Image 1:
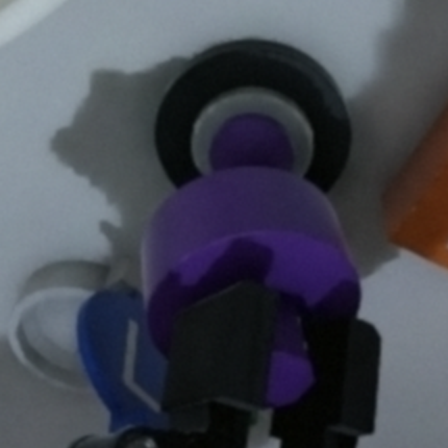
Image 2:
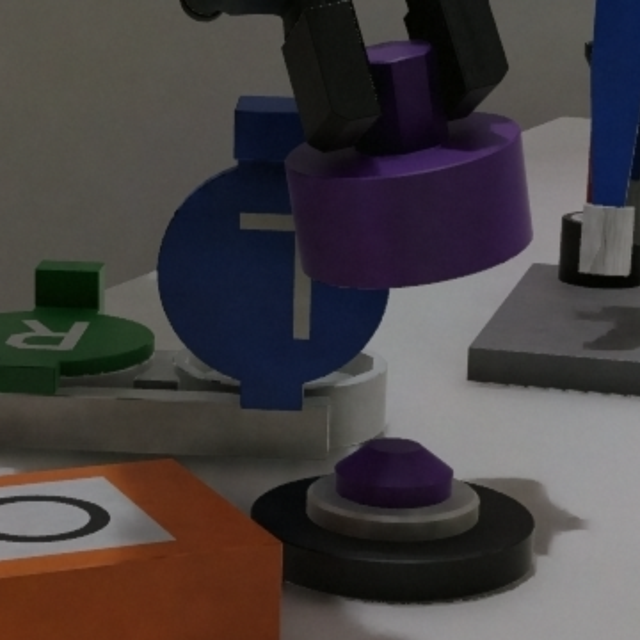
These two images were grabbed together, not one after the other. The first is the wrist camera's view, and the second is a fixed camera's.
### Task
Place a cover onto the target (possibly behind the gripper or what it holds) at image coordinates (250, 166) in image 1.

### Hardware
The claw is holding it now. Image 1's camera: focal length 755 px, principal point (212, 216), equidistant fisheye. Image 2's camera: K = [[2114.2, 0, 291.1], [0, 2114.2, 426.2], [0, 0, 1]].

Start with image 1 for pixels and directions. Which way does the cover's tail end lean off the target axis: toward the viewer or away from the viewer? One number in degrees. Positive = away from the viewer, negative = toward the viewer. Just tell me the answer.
4
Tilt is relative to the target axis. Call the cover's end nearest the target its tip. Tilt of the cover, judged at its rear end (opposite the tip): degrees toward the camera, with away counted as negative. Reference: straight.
-4°
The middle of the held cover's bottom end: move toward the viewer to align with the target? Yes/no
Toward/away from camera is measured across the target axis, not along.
No
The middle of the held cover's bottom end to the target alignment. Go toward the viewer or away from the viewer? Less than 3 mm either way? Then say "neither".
neither
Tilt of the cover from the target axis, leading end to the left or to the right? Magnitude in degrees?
Left, 11°
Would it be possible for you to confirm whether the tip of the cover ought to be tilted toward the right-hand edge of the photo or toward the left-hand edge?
It ought to be tilted toward the right-hand edge.
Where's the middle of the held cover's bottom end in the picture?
(241, 247)
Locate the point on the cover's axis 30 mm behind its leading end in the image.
(266, 369)
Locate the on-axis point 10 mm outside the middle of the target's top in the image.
(249, 190)
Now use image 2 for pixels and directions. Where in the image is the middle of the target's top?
(395, 445)
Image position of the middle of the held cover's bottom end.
(416, 250)
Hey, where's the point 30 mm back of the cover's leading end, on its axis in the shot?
(391, 69)
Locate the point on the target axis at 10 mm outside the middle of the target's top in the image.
(397, 387)
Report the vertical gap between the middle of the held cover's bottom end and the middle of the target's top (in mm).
33.3 mm
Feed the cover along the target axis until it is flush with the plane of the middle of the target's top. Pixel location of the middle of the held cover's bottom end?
(408, 446)
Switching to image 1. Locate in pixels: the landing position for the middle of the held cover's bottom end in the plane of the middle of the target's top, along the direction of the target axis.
(247, 158)
